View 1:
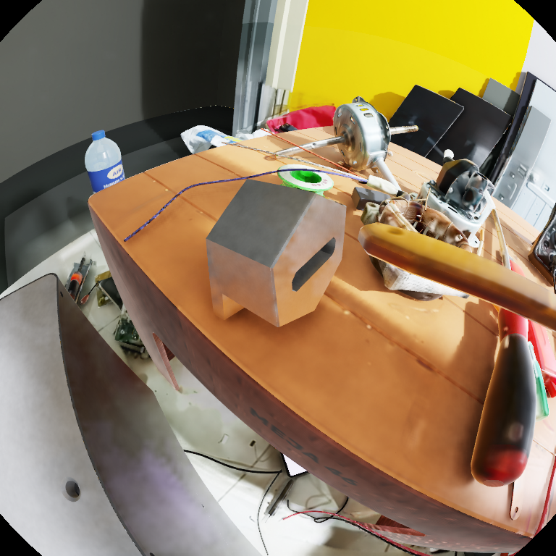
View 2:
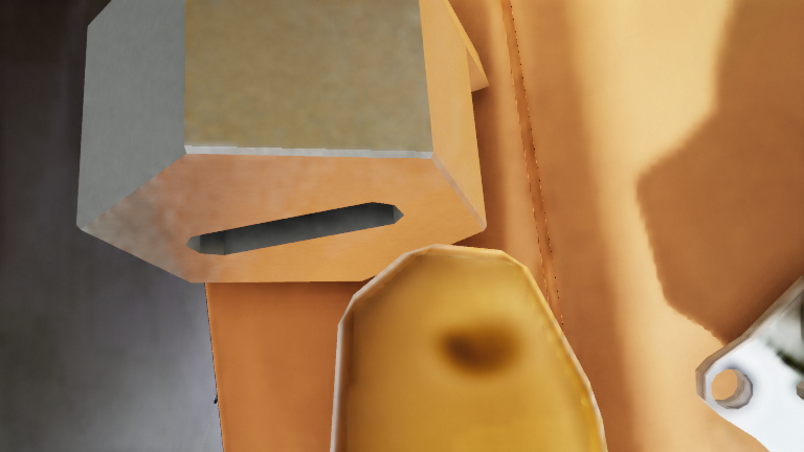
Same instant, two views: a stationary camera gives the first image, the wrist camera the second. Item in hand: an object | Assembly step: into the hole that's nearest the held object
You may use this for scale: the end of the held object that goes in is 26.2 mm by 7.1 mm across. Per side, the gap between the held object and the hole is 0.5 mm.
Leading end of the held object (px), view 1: (360, 231)
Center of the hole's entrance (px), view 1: (316, 262)
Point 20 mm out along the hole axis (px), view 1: (371, 285)
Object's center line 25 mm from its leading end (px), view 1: (426, 254)
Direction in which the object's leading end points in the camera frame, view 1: [-0.79, -0.36, 0.49]
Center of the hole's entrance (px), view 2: (292, 230)
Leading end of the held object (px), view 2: (443, 247)
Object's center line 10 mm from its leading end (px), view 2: (454, 339)
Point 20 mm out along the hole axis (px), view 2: (298, 397)
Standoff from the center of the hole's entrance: 7.1 mm
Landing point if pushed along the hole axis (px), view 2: (437, 186)
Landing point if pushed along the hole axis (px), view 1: (343, 225)

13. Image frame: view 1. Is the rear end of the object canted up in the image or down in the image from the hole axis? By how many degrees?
0.5° up

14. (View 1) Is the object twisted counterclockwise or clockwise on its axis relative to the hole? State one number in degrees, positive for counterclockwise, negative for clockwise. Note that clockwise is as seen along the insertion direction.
-13.3

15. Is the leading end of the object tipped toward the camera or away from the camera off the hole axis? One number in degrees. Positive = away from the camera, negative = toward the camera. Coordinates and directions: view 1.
-1.2

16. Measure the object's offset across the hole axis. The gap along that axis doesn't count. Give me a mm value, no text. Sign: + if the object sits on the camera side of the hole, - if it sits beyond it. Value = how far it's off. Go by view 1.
-12.7

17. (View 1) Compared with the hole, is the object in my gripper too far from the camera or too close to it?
It's too far from the camera.

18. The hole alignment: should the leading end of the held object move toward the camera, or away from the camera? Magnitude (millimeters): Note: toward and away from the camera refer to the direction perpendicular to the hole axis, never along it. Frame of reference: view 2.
10.9 mm away

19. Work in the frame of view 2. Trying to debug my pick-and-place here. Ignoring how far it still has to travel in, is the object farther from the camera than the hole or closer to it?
Closer
